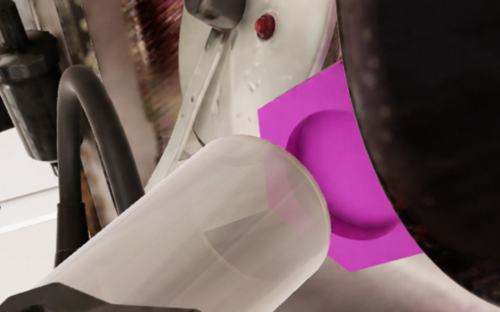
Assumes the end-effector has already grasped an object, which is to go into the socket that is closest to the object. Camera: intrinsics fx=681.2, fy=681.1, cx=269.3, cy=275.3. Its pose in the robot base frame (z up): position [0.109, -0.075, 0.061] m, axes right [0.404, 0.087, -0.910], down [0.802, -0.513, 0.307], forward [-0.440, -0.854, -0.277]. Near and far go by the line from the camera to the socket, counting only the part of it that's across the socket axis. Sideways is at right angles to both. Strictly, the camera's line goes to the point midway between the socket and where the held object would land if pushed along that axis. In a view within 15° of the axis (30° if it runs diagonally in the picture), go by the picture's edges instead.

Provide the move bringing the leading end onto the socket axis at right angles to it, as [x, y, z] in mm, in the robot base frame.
[5.6, -23.1, 3.5]

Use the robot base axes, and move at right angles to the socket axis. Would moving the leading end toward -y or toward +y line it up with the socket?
-y

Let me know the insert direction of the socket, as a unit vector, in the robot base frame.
[-0.48, -0.24, -0.85]

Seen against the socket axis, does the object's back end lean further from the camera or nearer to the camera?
nearer

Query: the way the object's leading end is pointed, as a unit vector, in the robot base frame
[-0.53, -0.31, -0.79]

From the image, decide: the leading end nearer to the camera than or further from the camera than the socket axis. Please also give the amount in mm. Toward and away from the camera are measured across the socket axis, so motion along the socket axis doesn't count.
20.5 mm nearer

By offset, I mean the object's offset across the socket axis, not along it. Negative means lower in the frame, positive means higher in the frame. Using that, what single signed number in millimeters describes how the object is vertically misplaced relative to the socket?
+12.4 mm

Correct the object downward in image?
Yes

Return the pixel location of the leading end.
(256, 213)

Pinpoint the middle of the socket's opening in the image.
(344, 178)

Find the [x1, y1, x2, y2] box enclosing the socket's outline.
[285, 109, 410, 240]

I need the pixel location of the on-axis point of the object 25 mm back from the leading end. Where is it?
(220, 244)

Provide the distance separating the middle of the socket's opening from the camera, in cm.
32.7 cm

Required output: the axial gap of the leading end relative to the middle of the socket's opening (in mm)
77.6

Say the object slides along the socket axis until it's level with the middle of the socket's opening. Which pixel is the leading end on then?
(354, 134)

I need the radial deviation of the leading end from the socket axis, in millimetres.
24.0
